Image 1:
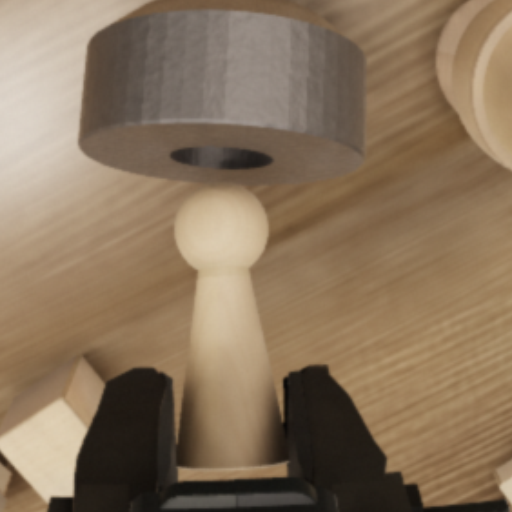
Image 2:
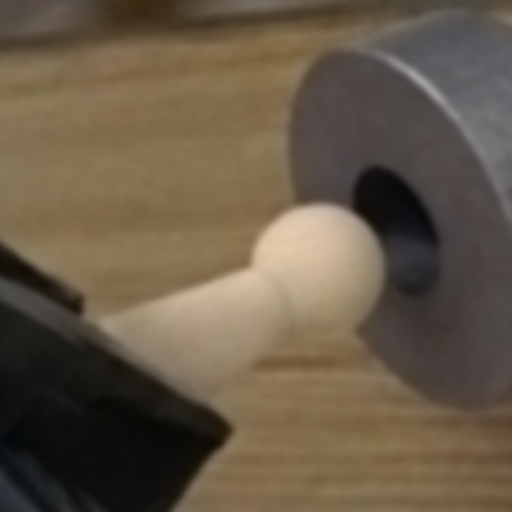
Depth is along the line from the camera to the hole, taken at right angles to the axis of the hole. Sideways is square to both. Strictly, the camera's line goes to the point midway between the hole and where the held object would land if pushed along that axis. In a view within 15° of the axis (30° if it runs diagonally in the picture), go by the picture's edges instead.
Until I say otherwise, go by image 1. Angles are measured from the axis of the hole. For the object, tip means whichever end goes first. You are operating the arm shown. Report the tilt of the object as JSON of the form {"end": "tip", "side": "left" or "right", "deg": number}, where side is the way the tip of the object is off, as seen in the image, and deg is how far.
{"end": "tip", "side": "left", "deg": 5}
